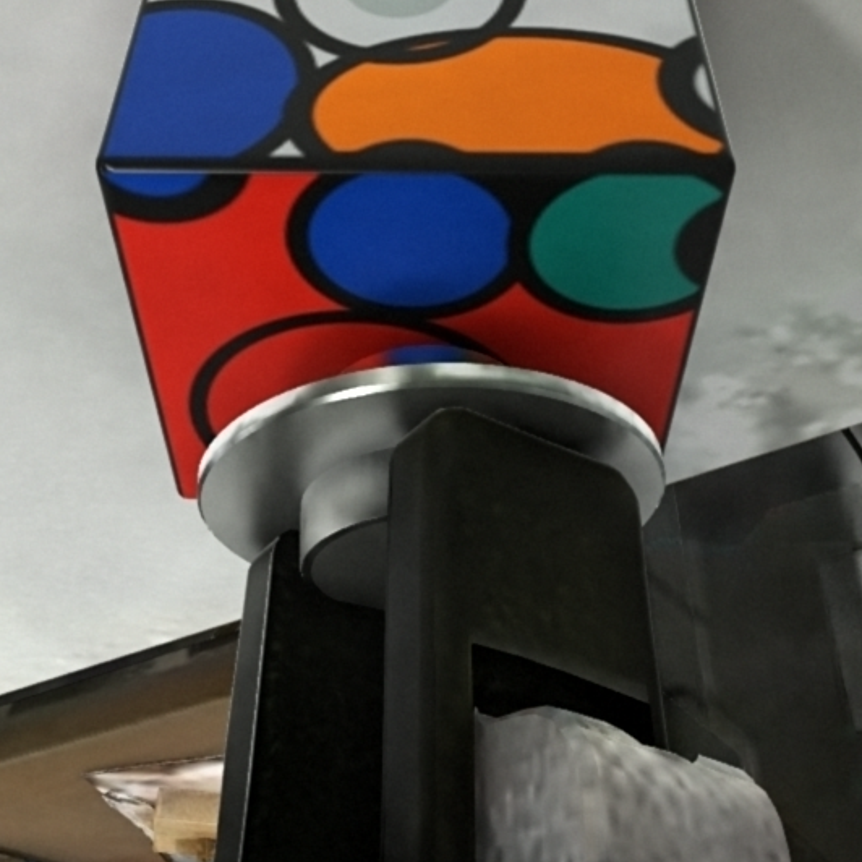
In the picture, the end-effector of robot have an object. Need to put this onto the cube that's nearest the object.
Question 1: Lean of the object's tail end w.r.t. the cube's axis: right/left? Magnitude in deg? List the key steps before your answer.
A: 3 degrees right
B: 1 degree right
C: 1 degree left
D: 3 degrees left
Leading end at (422, 397)
10 mm back along its center line: (428, 488)
If it were straight, that would be at (422, 484)
The difference has a component of 6.5 px right
At about 10.48 px/mm, that's 6.5 / 10.48 = 0.6 mm
Its tail end leans asin(0.6 / 10) = 3° that way, so its leading end points left
Answer: A
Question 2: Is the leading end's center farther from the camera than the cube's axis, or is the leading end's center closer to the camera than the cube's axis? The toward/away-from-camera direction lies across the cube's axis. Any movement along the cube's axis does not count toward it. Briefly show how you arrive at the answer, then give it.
Leading end at (422, 397), cube at (410, 364)
Gap along the axis ≈ 3.5 mm
Pushed straight on, it lands at (423, 369)
Its miss has a component of 5.0 px farther from the camera
Scale that way ≈ 5.9 px/mm
Offset = 5.0 / 5.9 = 0.8 mm
Answer: Farther
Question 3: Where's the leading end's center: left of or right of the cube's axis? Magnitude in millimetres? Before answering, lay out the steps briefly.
Leading end at (422, 397), cube at (410, 364)
Gap along the axis ≈ 3.5 mm
Pushed straight on, it lands at (423, 369)
Its miss has a component of 12.5 px right
Scale that way ≈ 9.73 px/mm
Offset = 12.5 / 9.73 = 1.3 mm
Answer: 1.3 mm right
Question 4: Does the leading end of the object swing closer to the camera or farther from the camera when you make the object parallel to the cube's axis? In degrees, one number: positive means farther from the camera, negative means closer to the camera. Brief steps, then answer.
If it were straight, the object would be seen about 54° from end-on
It's seen about 59° from end-on
Its tail end leans 59 - 54 = 5° farther from the camera, so its leading end points closer to the camera
Answer: 5
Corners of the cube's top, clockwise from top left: (89, 164), (742, 167), (652, 515), (176, 503)
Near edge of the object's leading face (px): (424, 343)
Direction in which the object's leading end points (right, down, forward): [-0.01, -0.76, 0.65]
